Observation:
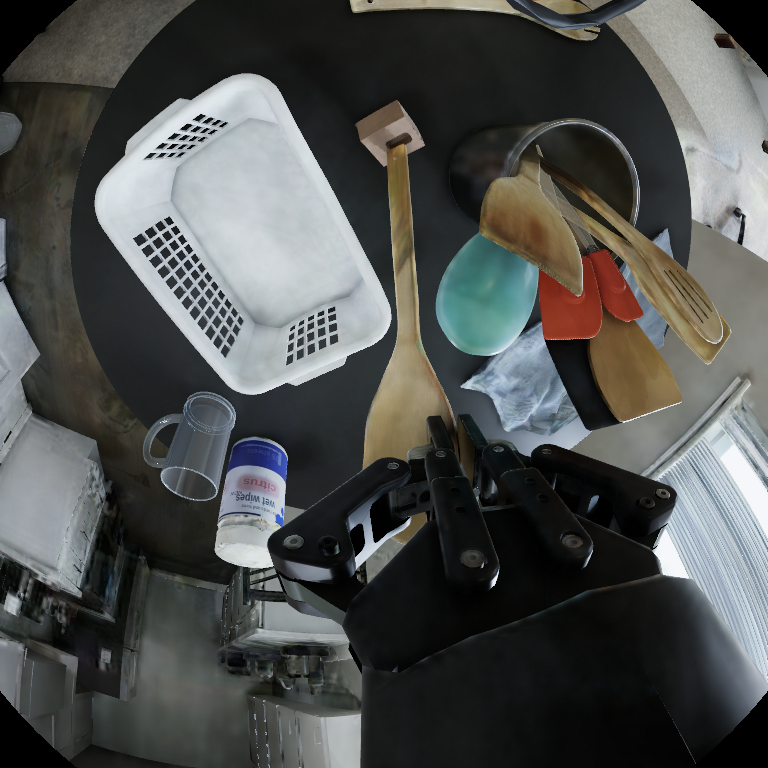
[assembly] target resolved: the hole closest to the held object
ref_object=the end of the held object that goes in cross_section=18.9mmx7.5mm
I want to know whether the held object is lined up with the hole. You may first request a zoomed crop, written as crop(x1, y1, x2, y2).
crop(350, 100, 450, 200)
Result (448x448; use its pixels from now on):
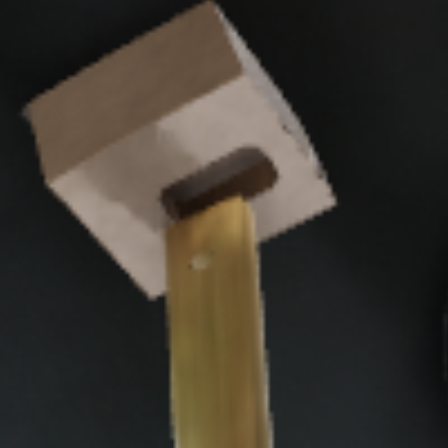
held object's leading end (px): (207, 219)
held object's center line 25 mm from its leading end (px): (212, 286)
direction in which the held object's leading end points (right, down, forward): [-0.01, -0.96, 0.29]
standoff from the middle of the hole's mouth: 1.8 mm
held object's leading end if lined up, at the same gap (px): (220, 191)
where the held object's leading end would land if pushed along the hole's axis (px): (206, 214)

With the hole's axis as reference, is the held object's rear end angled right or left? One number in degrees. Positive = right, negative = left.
-8

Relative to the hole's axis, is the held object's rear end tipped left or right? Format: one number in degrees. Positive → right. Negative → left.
-8

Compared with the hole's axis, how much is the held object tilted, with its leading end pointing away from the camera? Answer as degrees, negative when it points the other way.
3

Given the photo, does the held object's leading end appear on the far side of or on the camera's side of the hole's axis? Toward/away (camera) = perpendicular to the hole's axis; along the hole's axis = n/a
far side

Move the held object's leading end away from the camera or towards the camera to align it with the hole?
towards
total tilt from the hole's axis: 8°
